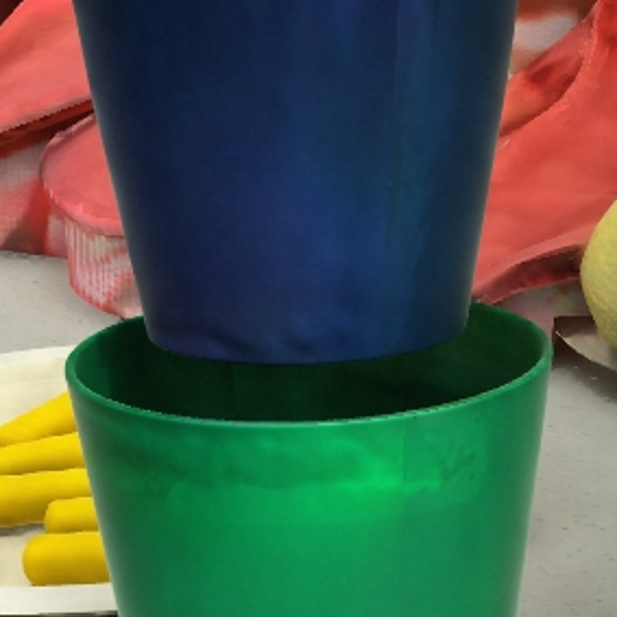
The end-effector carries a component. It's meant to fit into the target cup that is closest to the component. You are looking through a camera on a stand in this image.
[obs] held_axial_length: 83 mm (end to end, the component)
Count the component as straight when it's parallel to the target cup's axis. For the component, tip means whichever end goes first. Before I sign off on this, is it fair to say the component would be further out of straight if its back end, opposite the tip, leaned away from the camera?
Yes
